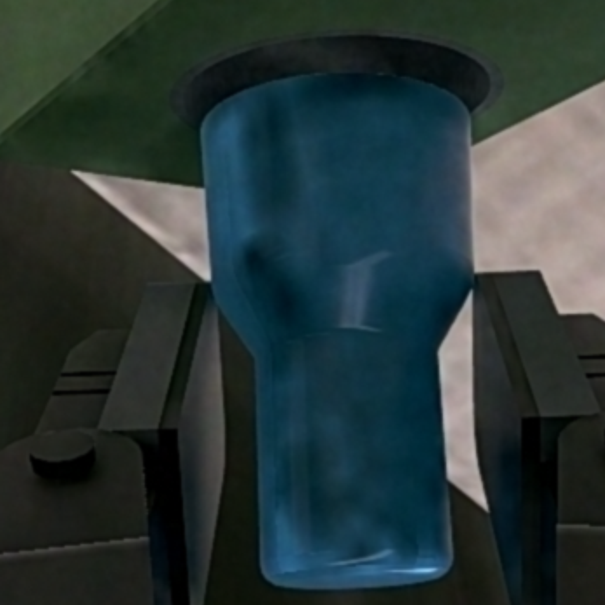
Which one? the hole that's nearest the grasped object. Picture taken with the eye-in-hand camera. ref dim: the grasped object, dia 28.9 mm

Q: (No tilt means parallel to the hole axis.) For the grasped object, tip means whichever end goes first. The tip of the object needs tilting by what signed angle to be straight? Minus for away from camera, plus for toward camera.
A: +2°
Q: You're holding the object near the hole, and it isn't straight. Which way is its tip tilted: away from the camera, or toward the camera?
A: away
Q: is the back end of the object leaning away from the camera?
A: no
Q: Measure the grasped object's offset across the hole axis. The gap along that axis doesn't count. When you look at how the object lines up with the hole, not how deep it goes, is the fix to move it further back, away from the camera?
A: No
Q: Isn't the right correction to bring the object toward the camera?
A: Yes
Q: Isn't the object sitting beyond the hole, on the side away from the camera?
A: Yes
